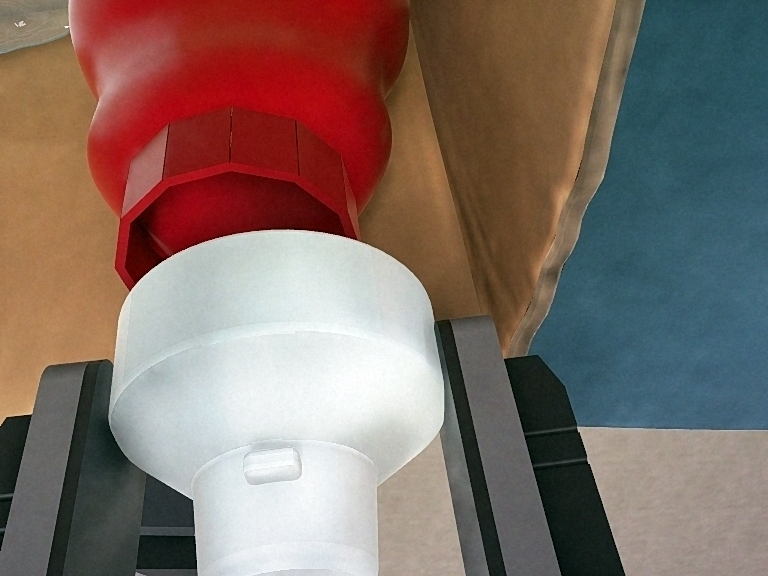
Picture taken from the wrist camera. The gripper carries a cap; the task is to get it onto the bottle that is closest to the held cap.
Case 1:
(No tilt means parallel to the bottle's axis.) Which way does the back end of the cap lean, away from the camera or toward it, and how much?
Away from the camera, 7 degrees.
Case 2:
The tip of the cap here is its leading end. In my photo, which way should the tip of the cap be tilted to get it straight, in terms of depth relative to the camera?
Away from the camera
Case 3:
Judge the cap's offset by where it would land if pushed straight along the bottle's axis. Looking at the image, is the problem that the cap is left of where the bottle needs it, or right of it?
It's right of it.
